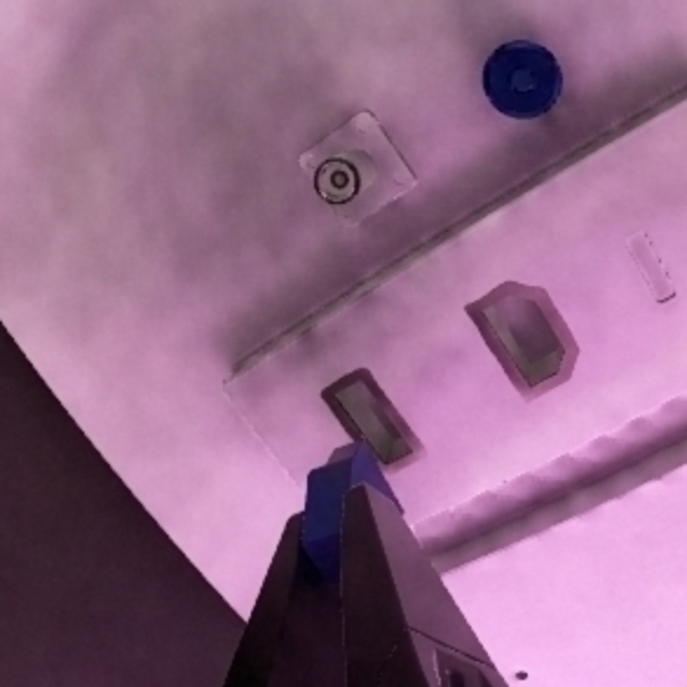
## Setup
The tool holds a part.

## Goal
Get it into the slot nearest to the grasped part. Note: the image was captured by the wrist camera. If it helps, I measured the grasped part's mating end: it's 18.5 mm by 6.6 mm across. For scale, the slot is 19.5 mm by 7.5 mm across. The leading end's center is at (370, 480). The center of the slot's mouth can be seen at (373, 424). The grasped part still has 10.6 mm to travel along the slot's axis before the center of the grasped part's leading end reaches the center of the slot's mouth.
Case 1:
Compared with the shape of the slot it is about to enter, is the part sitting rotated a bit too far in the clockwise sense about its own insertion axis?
Yes
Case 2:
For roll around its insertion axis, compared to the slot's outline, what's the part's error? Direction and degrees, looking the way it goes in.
Clockwise 7°
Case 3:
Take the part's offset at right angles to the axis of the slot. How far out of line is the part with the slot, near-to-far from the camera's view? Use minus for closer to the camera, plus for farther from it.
+6.3 mm
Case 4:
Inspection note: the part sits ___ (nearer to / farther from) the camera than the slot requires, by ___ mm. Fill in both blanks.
Farther from, 6.3 mm
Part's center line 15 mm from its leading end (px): (352, 523)
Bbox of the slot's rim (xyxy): [332, 379, 414, 466]
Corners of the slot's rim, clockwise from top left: (332, 395), (361, 379), (414, 452), (385, 466)
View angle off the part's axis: 34 degrees
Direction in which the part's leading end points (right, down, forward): [0.20, -0.40, 0.89]
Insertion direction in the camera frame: [0.20, -0.41, 0.89]
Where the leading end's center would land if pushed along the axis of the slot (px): (380, 454)
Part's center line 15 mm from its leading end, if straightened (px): (353, 524)
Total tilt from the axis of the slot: 1 degree
